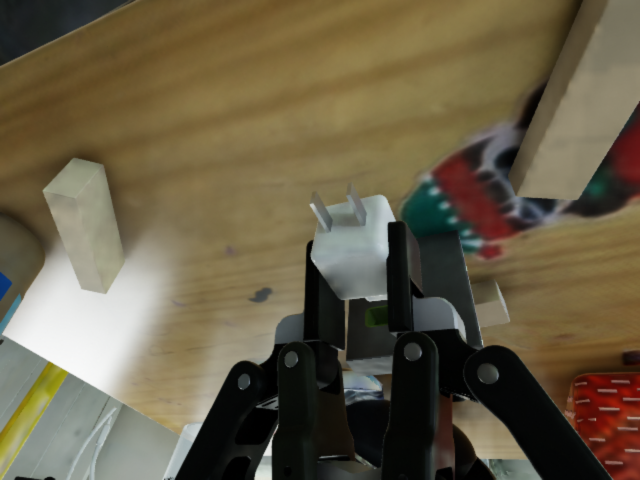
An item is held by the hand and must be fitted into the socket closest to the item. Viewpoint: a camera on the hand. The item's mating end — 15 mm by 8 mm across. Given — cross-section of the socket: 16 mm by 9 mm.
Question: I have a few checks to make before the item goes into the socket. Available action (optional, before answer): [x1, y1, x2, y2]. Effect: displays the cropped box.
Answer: [310, 170, 490, 350]
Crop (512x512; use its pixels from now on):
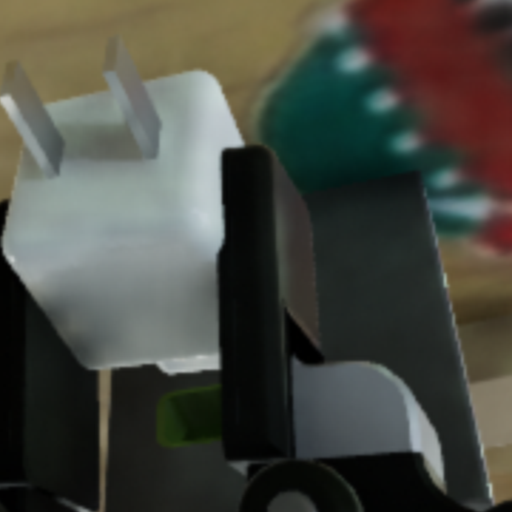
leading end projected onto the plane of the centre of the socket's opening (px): (243,414)
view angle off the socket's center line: 36 degrees
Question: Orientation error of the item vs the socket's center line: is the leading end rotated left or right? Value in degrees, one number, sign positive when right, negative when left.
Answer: 1
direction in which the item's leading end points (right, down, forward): [0.41, 0.65, 0.64]
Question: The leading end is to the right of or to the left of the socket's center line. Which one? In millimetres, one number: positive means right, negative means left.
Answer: 4.3
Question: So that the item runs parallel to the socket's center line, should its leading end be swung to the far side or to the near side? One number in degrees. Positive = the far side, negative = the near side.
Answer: 0
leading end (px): (212,351)
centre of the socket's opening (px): (212,413)
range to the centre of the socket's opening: 17.7 cm
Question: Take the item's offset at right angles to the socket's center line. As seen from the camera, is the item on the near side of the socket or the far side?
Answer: near
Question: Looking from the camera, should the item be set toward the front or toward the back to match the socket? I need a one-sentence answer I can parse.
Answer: It should be set toward the back.
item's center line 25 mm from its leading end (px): (154,244)
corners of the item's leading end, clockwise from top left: (165,335), (263,323), (262,368), (161,379)
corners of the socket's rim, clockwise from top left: (164,396), (261,381), (264,430), (163,444)
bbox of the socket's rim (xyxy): [163, 381, 264, 444]
